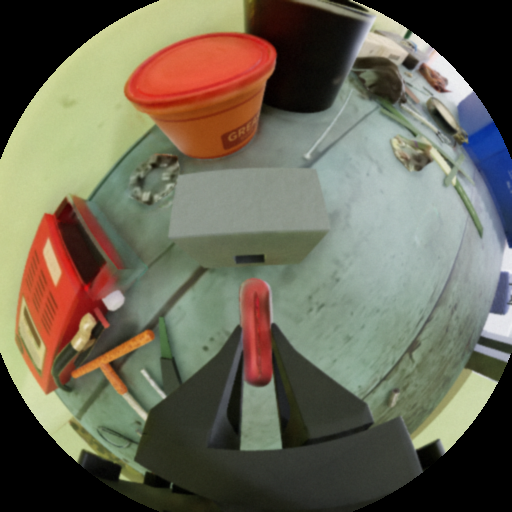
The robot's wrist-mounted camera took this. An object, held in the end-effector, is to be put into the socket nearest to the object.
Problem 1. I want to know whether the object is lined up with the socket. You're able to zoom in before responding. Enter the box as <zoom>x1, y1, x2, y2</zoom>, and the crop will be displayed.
<zoom>150, 210, 320, 380</zoom>
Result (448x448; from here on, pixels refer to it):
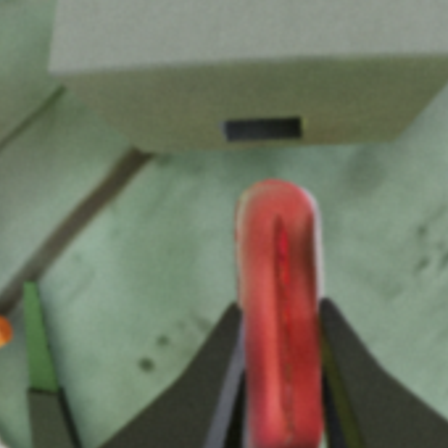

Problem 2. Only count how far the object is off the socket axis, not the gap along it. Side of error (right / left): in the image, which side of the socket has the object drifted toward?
Right

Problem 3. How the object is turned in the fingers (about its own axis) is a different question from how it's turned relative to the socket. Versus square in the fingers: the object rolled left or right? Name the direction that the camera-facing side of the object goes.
Left

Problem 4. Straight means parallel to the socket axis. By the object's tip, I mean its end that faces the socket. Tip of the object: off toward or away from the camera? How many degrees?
Toward, 5°

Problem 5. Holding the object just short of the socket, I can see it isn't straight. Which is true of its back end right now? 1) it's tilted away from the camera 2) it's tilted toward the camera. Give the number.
1

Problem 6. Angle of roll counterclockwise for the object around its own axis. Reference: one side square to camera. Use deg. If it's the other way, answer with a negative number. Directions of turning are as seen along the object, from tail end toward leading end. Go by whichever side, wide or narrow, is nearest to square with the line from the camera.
10

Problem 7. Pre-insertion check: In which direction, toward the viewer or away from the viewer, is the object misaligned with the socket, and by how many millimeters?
Away from the viewer, 8 mm

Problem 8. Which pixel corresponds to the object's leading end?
(277, 181)

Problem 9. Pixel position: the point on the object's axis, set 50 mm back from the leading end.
(286, 395)

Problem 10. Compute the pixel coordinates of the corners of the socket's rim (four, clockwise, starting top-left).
(216, 120), (306, 116), (302, 138), (225, 141)

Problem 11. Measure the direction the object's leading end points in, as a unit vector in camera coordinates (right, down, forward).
[-0.04, -0.98, 0.19]

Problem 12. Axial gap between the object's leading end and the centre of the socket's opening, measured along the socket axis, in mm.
10 mm

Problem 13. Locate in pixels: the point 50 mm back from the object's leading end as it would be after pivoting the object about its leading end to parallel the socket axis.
(288, 401)

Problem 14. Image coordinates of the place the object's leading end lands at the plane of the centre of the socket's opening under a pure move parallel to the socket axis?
(275, 138)
